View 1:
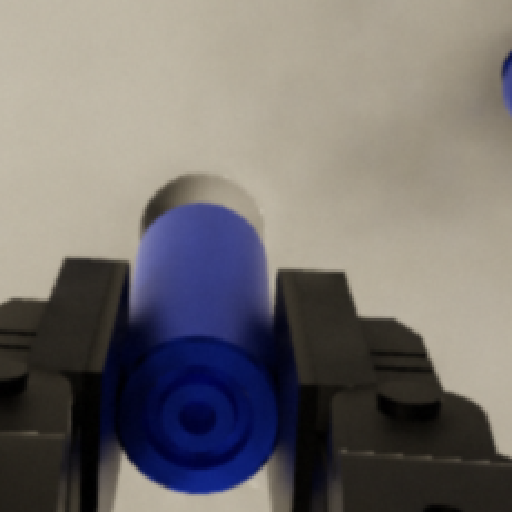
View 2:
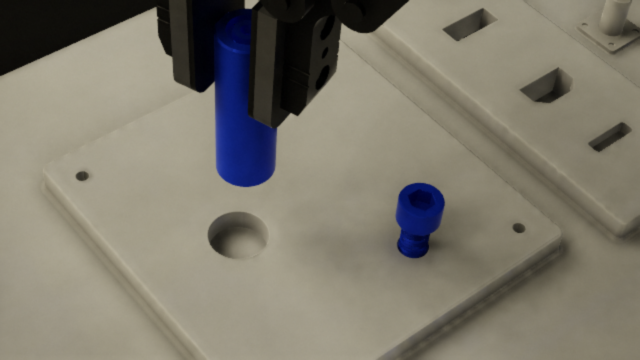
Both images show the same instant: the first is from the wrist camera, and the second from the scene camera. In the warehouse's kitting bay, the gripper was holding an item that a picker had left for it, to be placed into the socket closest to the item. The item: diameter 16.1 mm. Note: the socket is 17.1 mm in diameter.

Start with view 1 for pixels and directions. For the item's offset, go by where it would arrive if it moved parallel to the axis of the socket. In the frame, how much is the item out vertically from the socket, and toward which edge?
3.0 mm, toward the top edge
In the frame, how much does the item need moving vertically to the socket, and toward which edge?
3.0 mm, toward the bottom edge
